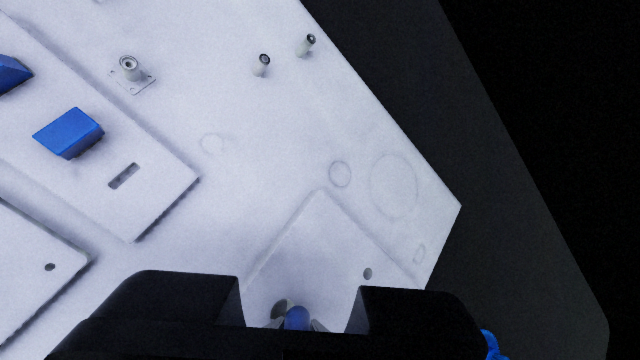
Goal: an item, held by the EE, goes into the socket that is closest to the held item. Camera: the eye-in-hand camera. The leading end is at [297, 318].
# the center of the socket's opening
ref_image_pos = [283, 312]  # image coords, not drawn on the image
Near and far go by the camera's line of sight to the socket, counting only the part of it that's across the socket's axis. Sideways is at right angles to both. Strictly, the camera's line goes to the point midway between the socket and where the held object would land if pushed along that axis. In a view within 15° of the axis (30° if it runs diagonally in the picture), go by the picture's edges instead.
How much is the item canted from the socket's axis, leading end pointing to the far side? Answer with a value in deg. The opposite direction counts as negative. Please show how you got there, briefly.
Leading end at [297, 318]
10 mm back along its center line: [297, 324]
If it were straight, that would be at [304, 324]
The difference has a component of 5.2 px to the near side
At about 1.44 px/mm, that's 5.2 / 1.44 = 3.6 mm
Its back end leans asin(3.6 / 10) = 21° that way, so its leading end points to the far side
=> 21

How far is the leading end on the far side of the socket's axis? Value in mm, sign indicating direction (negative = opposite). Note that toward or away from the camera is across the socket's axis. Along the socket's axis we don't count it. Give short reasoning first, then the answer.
Leading end at [297, 318], socket at [283, 312]
Gap along the axis ≈ 7.2 mm
Pushed straight in, it lands at [293, 314]
Its miss has a component of 9.3 px to the far side
Scale that way ≈ 1.36 px/mm
Offset = 9.3 / 1.36 = 6.8 mm
=> 6.8
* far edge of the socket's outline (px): [291, 320]
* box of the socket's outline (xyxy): [270, 299, 295, 326]
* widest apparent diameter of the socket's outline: 29 px
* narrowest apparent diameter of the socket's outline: 23 px
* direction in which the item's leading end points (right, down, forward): [-0.05, 0.16, 0.99]
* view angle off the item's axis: 18°
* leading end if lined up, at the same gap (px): [287, 316]
